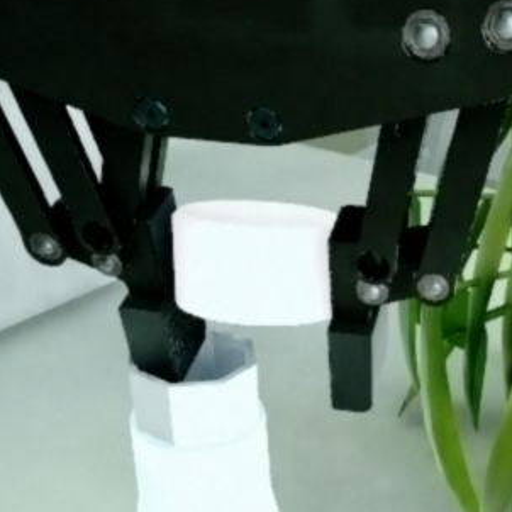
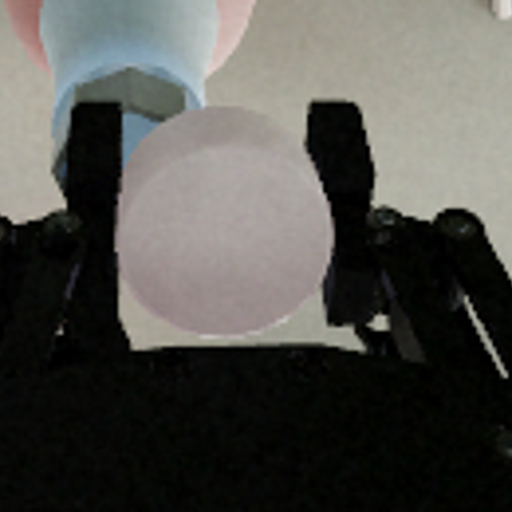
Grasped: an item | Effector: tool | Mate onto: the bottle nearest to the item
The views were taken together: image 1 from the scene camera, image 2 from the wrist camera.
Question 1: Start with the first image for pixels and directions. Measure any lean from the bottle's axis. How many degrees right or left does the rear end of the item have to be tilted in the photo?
3° left.
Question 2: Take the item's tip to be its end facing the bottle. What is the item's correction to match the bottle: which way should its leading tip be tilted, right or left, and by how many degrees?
Right, 3 degrees
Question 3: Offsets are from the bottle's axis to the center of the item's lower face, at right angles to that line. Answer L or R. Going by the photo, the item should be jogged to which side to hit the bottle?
L
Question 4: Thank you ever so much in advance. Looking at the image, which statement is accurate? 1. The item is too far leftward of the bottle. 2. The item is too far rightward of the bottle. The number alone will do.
2
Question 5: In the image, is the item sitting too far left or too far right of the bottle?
Right
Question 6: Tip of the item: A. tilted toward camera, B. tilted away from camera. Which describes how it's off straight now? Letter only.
A
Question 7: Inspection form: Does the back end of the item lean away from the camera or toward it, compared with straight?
The back end leans 10° away from the camera.
